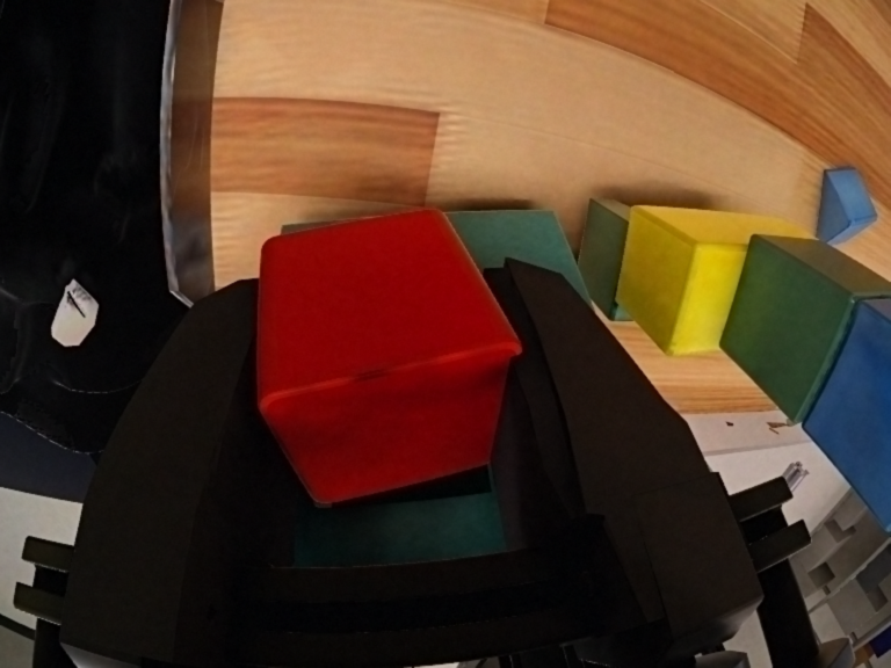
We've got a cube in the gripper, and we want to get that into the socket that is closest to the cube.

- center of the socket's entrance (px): (402, 409)
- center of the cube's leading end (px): (387, 410)
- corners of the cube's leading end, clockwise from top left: (299, 363), (441, 333), (496, 463), (318, 507)
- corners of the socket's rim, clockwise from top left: (314, 337), (478, 324), (510, 489), (313, 508)
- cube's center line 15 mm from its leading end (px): (378, 352)
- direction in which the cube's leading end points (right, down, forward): [-0.02, 0.70, 0.72]
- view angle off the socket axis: 23°
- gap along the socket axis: 5.3 mm
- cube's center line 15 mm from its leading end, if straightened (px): (380, 369)
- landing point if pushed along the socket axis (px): (389, 421)
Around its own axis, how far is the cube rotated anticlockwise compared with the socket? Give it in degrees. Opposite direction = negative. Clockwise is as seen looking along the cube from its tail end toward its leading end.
9
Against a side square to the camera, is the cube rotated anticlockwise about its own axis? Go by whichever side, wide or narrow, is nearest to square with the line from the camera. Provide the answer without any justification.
yes
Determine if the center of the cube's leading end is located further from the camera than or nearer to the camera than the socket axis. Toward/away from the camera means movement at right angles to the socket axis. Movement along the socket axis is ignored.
nearer
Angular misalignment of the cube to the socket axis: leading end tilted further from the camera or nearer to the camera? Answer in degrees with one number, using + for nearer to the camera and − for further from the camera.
12
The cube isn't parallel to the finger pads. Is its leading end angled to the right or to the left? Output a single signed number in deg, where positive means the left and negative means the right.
0
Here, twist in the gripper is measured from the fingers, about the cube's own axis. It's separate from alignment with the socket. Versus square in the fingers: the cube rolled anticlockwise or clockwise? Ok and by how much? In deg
10° anticlockwise
